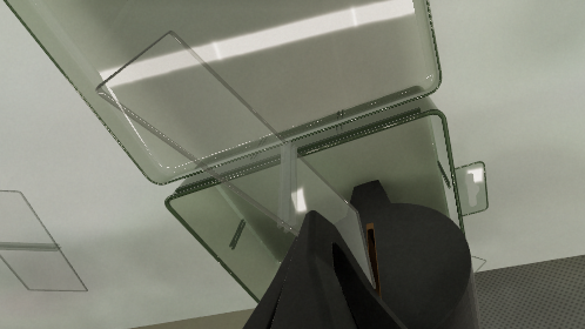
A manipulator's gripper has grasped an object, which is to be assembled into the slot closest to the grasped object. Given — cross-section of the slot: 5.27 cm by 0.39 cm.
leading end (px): (365,246)
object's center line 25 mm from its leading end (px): (334,219)
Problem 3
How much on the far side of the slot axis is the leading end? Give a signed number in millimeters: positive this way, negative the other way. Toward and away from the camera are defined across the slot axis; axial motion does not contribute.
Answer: 0
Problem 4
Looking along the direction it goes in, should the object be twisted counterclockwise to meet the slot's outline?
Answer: No.
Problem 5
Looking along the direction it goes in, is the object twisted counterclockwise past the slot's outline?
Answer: Yes.
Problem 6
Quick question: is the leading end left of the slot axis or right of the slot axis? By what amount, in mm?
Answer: 0 mm
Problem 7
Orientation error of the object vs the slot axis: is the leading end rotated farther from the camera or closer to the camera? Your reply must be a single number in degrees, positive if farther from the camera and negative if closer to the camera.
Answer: 5
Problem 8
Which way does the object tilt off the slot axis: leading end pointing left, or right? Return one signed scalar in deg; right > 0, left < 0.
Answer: 17
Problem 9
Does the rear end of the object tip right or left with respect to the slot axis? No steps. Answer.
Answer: left
